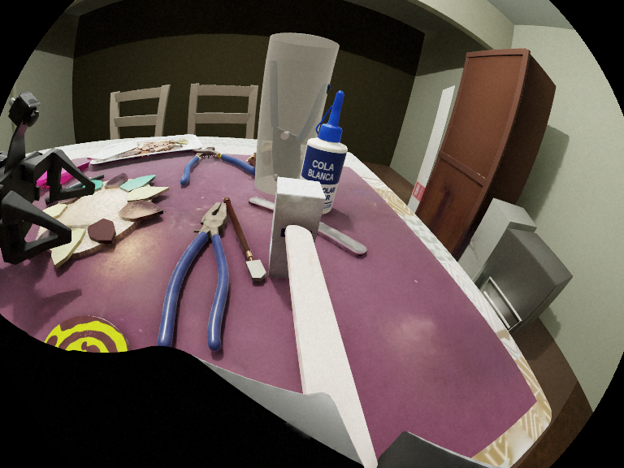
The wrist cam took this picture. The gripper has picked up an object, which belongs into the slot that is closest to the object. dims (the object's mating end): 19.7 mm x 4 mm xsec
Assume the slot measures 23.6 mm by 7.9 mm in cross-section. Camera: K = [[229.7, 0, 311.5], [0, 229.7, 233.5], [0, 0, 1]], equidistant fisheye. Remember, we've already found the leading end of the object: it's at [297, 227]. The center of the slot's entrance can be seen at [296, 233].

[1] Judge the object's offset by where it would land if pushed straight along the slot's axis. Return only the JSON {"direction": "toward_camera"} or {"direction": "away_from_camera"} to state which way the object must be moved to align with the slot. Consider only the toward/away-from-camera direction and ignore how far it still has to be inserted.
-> {"direction": "away_from_camera"}
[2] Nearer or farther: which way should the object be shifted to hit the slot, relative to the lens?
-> Farther
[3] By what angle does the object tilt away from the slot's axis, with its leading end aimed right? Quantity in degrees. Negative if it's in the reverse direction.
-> -2
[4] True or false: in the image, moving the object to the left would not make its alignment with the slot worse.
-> True
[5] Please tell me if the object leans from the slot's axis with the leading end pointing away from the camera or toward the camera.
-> away
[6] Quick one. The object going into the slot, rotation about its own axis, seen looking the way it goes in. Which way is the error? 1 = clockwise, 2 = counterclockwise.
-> 1
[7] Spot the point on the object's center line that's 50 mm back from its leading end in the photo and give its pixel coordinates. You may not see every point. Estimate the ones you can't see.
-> [304, 268]
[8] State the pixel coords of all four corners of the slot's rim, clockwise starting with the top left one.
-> [282, 228], [311, 231], [309, 238], [281, 236]
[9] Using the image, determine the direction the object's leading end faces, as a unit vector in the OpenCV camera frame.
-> [-0.14, -0.49, 0.86]
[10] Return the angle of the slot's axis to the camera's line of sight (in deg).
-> 36°
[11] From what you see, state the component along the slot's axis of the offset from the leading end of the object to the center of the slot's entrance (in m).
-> 0.009 m
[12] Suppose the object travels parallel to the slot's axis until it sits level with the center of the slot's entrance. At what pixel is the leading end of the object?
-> [296, 221]
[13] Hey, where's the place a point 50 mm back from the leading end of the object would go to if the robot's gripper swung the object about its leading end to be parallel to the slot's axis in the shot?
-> [303, 274]
